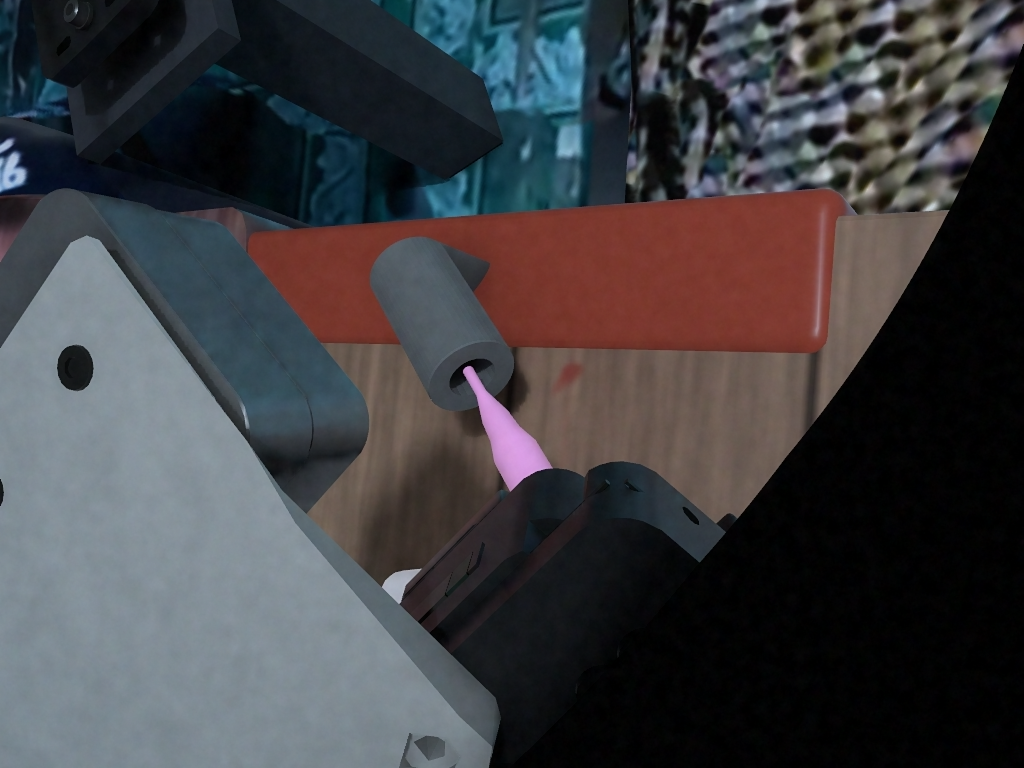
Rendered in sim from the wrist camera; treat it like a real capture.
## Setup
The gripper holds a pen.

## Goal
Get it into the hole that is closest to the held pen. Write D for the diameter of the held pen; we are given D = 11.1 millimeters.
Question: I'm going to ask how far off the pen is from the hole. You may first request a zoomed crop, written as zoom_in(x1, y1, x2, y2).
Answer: zoom_in(330, 280, 530, 480)
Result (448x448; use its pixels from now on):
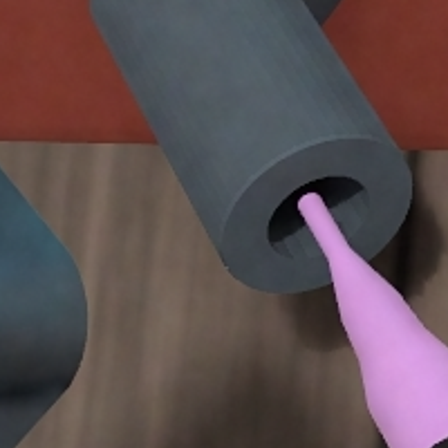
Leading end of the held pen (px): (309, 202)
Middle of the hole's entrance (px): (318, 218)
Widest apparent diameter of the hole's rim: 111 px
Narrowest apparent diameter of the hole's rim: 71 px
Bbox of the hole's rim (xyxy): [267, 176, 368, 258]
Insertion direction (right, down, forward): [-0.42, -0.66, 0.62]
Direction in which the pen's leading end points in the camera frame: [-0.41, -0.66, 0.63]
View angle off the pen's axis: 49°
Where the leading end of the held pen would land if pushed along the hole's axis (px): (301, 189)
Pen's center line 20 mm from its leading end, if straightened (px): (380, 322)

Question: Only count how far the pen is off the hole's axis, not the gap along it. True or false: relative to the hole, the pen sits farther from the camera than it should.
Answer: False

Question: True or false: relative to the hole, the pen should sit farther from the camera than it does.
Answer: True

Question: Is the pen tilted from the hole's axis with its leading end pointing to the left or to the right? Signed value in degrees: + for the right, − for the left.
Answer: 0

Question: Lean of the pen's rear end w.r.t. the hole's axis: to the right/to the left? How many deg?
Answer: 0°
